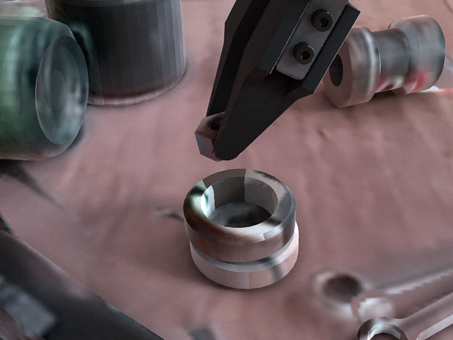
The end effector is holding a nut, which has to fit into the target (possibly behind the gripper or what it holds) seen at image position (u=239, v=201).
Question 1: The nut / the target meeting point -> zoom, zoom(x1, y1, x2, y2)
zoom(120, 100, 290, 270)
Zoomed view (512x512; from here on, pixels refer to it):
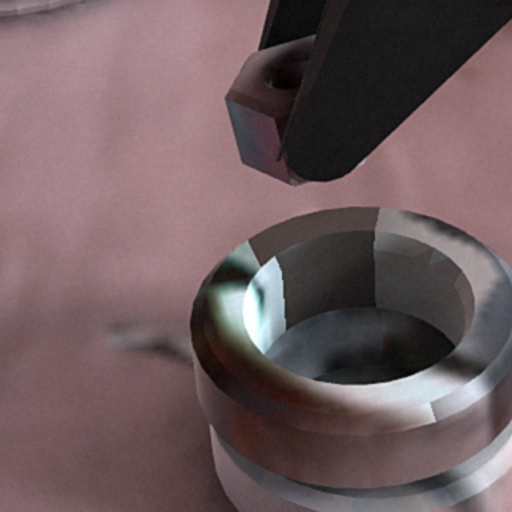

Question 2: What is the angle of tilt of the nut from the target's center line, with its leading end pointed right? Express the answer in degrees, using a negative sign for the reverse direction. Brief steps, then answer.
Leading end at (314, 148)
10 mm back along its center line: (295, 69)
If it were straight, that would be at (310, 72)
The difference has a component of 15.1 px left
At about 9.5 px/mm, that's 15.1 / 9.5 = 1.6 mm
Its upper end leans asin(1.6 / 10) = 9° that way, so its leading end points right
Answer: 9

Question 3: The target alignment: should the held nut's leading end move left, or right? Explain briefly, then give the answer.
Leading end at (314, 148), target at (358, 304)
Gap along the axis ≈ 17.8 mm
Pushed straight in, it lands at (320, 273)
Its miss has a component of 36.4 px left
Scale that way ≈ 8.87 px/mm
Offset = 36.4 / 8.87 = 4.1 mm
Answer: right

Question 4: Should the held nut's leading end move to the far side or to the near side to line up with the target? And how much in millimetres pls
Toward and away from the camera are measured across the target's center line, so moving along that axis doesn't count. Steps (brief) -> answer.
Leading end at (314, 148), target at (358, 304)
Gap along the axis ≈ 17.8 mm
Pushed straight in, it lands at (320, 273)
Its miss has a component of 32.9 px to the far side
Scale that way ≈ 5.86 px/mm
Offset = 32.9 / 5.86 = 5.6 mm
Answer: 5.6 mm to the near side

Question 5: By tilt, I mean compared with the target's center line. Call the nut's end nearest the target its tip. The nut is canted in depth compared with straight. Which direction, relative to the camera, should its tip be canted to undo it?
Away from the camera

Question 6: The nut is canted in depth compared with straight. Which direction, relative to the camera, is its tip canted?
Toward the camera

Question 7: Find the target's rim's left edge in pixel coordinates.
(244, 309)
